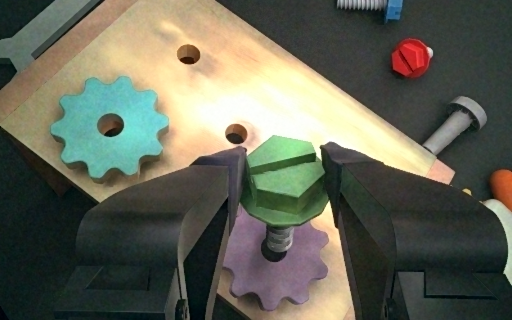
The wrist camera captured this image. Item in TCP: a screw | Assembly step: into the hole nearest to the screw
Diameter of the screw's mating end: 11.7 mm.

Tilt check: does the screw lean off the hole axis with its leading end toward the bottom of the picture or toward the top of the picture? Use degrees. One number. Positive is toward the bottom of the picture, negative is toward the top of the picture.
16.7
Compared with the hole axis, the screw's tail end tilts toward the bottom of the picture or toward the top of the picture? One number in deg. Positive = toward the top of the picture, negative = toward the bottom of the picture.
16.7
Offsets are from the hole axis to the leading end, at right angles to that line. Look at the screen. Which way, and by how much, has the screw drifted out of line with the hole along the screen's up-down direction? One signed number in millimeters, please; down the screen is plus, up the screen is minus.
-2.3 mm
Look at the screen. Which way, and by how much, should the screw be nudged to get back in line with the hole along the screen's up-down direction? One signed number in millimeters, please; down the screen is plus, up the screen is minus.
+2.3 mm
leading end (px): x=277, y=241
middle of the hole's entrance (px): x=274, y=248
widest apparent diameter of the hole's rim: 27 px
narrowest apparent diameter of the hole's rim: 26 px
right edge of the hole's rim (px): x=287, y=248
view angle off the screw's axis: 26.9°
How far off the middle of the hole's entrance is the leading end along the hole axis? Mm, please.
Can't tell exactly from nearly end-on: about 0 to 10 mm. A side view would help.
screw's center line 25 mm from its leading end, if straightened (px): x=291, y=230
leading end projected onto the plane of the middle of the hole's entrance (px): x=276, y=243
